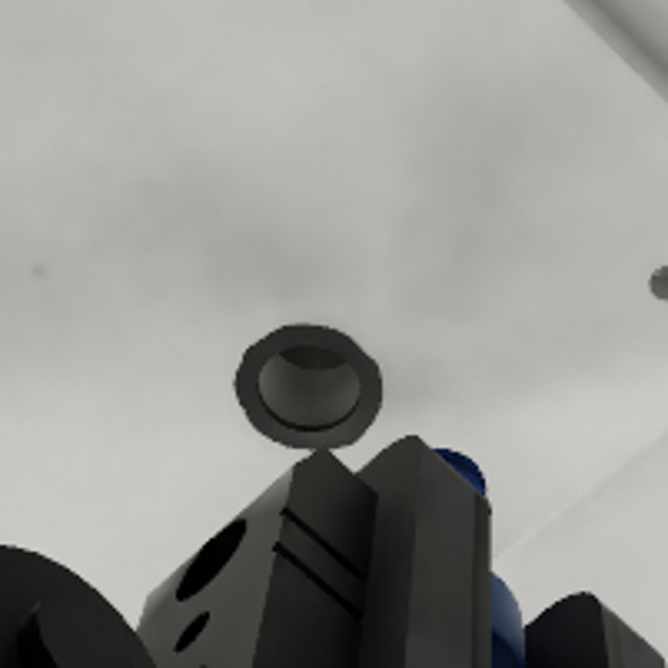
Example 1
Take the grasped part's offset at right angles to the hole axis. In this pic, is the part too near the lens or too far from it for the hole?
Too far
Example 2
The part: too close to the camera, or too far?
Too far
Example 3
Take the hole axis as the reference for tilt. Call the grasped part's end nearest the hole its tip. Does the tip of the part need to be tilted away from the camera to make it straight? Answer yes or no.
no
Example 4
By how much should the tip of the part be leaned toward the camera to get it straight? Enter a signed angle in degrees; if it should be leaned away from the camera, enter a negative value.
7°
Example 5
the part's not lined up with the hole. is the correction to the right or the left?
to the left
